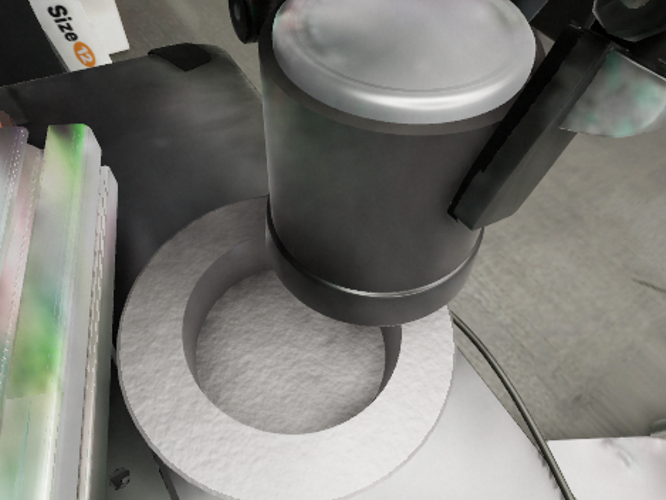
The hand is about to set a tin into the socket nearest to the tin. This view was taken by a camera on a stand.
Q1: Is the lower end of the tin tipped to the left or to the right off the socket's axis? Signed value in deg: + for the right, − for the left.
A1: 5.8

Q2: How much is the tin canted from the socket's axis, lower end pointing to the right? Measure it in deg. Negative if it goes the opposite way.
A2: 5.8

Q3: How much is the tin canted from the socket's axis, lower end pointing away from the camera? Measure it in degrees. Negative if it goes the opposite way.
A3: -0.2

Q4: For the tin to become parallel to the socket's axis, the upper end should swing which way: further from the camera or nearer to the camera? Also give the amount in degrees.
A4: 0.2° nearer

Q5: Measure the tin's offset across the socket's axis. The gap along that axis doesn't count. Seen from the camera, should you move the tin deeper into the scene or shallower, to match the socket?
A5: Shallower

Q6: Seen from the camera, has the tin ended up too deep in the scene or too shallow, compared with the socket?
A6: Too deep
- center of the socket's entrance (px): [295, 320]
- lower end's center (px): [370, 232]
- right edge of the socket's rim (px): [401, 344]
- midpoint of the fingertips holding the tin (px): [371, 148]
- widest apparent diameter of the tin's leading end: 210 px
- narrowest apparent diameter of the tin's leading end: 165 px
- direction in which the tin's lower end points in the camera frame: [-0.02, 0.51, 0.86]
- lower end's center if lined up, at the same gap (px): [297, 297]
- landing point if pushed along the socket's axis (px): [361, 260]
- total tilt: 5.8°
